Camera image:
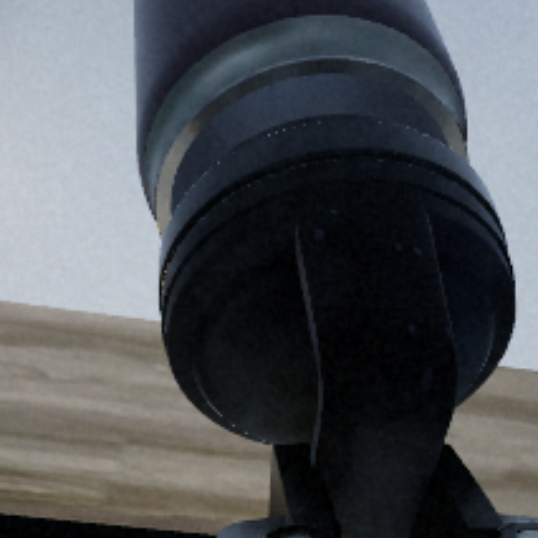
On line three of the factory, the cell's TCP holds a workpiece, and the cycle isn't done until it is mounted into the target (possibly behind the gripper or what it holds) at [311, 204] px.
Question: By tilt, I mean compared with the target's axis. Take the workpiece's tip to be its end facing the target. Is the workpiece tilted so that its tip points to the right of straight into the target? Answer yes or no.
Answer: yes
